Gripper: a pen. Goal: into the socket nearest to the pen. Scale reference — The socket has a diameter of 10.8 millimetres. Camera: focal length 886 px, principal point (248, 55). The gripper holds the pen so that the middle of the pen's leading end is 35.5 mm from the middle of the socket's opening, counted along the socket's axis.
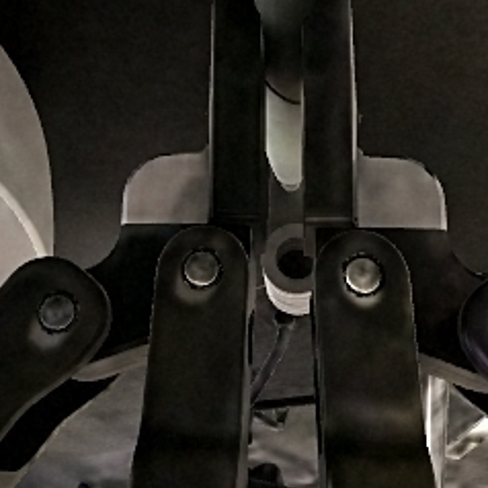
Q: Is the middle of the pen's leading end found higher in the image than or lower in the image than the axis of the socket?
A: Higher

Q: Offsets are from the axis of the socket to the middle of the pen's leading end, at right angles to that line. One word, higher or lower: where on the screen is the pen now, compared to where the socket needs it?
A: higher

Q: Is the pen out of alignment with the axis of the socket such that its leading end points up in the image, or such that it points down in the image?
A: Down
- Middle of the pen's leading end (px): (290, 183)

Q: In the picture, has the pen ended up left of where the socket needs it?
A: Yes

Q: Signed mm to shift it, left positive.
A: -0.9 mm

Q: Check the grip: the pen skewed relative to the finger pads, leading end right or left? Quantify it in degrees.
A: Right, 0.3 degrees
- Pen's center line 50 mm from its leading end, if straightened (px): (288, 105)
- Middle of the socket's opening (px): (296, 258)
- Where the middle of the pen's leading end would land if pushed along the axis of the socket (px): (292, 220)
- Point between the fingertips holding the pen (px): (285, 9)

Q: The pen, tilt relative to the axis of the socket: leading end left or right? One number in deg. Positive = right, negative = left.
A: +0.1
